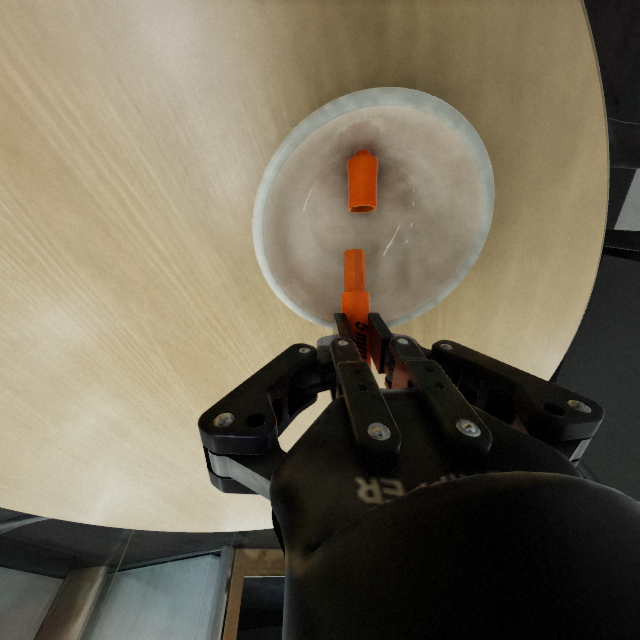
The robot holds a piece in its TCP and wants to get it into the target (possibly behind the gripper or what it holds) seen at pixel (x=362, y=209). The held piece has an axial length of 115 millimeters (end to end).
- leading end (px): [353, 252]
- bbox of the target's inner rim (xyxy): [350, 205, 374, 212]
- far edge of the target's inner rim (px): [362, 212]
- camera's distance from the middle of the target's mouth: 18.4 cm
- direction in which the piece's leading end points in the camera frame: [-0.01, -1.00, 0.07]
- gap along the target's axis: 25.7 mm
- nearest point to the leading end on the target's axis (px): [362, 251]
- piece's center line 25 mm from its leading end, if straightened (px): [354, 291]

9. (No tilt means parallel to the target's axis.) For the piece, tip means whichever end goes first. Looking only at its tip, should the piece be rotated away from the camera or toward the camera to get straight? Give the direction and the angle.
Toward the camera, 11°

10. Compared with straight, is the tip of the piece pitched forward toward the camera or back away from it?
The tip is pitched back away from the camera.

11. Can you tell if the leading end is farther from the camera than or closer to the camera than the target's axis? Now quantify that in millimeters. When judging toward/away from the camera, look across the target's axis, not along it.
Hard to tell from this view: probably between 0.0 mm and 10.0 mm farther. A closer look or another angle would help.
